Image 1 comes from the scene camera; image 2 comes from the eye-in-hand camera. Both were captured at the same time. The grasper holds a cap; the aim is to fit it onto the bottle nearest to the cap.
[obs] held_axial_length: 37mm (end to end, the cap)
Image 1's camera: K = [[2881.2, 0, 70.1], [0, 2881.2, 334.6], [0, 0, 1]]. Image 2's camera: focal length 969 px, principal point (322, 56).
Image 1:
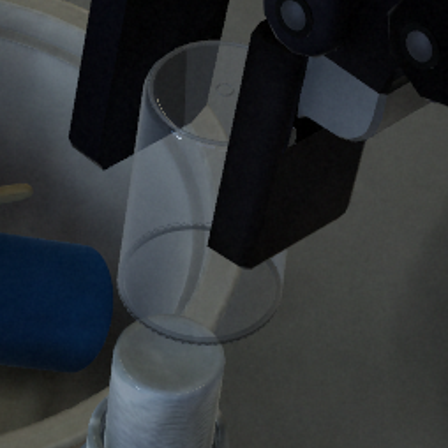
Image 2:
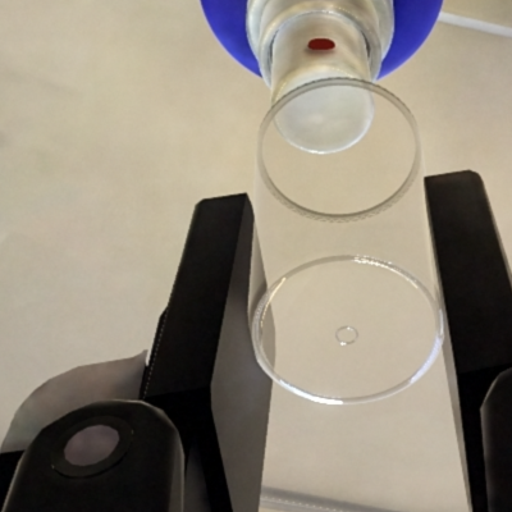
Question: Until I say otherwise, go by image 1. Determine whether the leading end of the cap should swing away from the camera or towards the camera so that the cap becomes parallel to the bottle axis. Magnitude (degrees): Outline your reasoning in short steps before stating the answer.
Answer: Leading end at (199, 284)
30 mm back along its center line: (219, 128)
If it were straight, that would be at (217, 127)
The difference has a component of 0.9 px towards the camera
At about 5.17 px/mm, that's 0.9 / 5.17 = 0.2 mm
Its rear end leans asin(0.2 / 30) = 0° that way
=> 0 deg
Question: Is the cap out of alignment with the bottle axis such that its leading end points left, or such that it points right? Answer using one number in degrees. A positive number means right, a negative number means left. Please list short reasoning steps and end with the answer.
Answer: Leading end at (199, 284)
30 mm back along its center line: (219, 128)
If it were straight, that would be at (217, 127)
The difference has a component of 2.0 px right
At about 7.6 px/mm, that's 2.0 / 7.6 = 0.3 mm
Its rear end leans asin(0.3 / 30) = 1° that way, so its leading end points left
=> -1
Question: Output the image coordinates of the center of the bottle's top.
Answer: (169, 352)
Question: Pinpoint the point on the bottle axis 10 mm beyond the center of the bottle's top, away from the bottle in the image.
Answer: (174, 304)
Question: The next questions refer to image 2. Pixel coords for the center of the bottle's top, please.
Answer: (322, 111)
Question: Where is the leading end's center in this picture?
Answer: (338, 150)
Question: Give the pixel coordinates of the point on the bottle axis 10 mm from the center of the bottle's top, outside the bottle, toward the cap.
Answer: (322, 145)
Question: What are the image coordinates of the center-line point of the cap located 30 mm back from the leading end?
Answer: (345, 292)
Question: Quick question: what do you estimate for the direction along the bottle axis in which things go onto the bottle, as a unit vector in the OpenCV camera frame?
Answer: [0.00, -0.44, 0.90]
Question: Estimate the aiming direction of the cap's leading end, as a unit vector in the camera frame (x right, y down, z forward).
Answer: [-0.01, -0.44, 0.90]
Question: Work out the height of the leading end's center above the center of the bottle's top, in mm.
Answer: 14.8 mm
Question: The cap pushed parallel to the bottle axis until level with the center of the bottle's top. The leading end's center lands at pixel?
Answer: (337, 99)
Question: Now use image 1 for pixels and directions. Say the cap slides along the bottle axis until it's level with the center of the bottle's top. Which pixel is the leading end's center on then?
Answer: (191, 356)
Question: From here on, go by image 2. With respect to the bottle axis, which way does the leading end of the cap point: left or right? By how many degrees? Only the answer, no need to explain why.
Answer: left, 1 deg
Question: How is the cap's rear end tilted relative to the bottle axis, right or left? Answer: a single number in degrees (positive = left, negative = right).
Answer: -1
